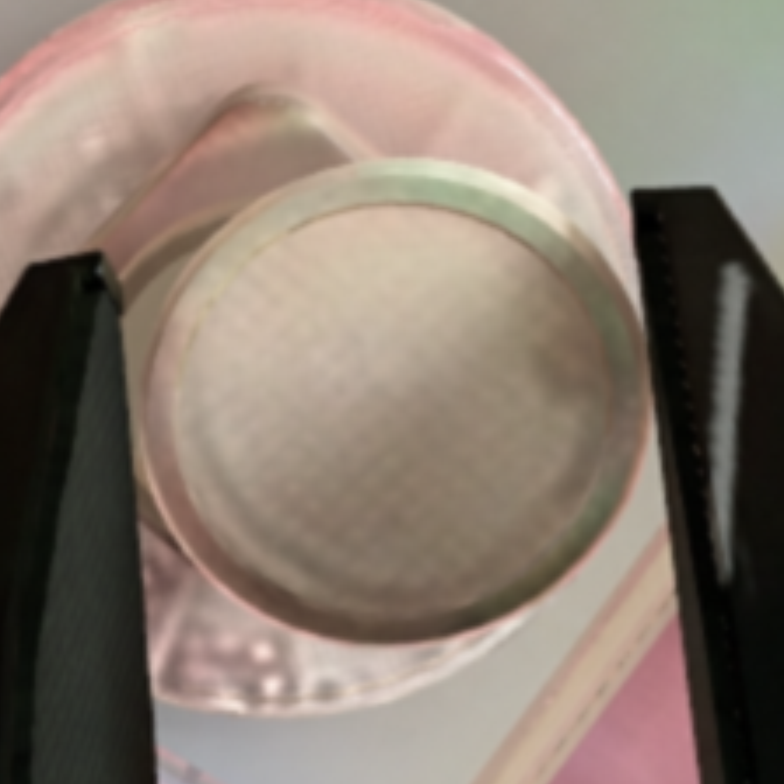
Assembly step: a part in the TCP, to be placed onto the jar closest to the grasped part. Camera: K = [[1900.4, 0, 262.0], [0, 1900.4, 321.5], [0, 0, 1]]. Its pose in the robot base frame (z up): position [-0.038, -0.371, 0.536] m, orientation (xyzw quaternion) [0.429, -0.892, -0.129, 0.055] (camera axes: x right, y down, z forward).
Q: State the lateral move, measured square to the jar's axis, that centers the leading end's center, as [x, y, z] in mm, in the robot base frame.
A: [3.3, 7.6, 0.0]

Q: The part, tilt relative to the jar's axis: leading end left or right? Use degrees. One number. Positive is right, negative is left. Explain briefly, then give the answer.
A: Leading end at (396, 394)
10 mm back along its center line: (387, 425)
If it were straight, that would be at (406, 449)
The difference has a component of 17.3 px left
At about 17.2 px/mm, that's 17.3 / 17.2 = 1.0 mm
Its tail end leans asin(1.0 / 10) = 6° that way, so its leading end points right
=> 6

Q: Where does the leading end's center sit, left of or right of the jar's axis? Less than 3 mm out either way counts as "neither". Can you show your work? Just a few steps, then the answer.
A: Leading end at (396, 394), jar at (272, 384)
Gap along the axis ≈ 8.7 mm
Pushed straight on, it lands at (389, 354)
Its miss has a component of 119.7 px right
Scale that way ≈ 14.73 px/mm
Offset = 119.7 / 14.73 = 8.1 mm
=> right

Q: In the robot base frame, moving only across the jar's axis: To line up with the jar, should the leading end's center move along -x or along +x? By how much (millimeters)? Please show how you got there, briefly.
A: Move right ≈ -8.1 mm, along [-0.56, -0.83, 0.00]
Move farther from the camera ≈ 1.5 mm, along [-0.83, 0.56, 0.00]
x: -8.1 × -0.56 + 1.5 × -0.83 = 3.3 mm
=> 3.3 mm +x

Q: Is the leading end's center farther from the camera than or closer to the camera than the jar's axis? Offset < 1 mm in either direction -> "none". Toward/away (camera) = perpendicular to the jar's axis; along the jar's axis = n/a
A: closer

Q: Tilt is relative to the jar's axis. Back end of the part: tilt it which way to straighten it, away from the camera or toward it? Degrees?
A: Away from the camera, 8°

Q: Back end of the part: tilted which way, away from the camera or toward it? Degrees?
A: Toward the camera, 8°

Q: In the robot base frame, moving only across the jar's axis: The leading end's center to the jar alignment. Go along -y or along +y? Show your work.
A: Move right ≈ -8.1 mm, along [-0.56, -0.83, 0.00]
Move farther from the camera ≈ 1.5 mm, along [-0.83, 0.56, 0.00]
y: -8.1 × -0.83 + 1.5 × 0.56 = 7.6 mm
=> +y
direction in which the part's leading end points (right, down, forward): [0.12, -0.14, 0.98]
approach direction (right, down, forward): [0.01, -0.28, 0.96]
